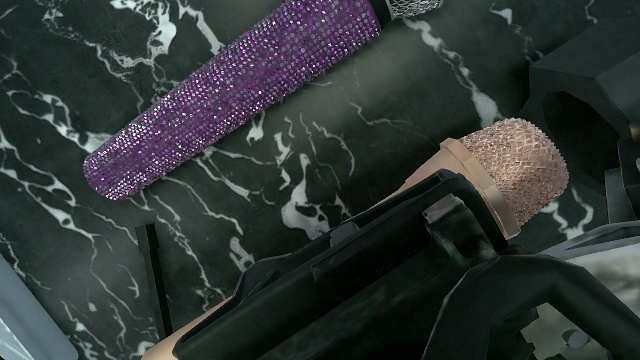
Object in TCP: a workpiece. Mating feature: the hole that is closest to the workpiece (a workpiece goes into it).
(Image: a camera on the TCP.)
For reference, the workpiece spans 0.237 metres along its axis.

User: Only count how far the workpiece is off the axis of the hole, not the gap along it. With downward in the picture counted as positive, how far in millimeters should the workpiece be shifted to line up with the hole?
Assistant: +5 mm
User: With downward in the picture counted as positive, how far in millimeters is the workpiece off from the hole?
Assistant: -5 mm
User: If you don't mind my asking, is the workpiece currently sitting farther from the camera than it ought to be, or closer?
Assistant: closer
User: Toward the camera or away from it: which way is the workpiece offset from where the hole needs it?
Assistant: Toward
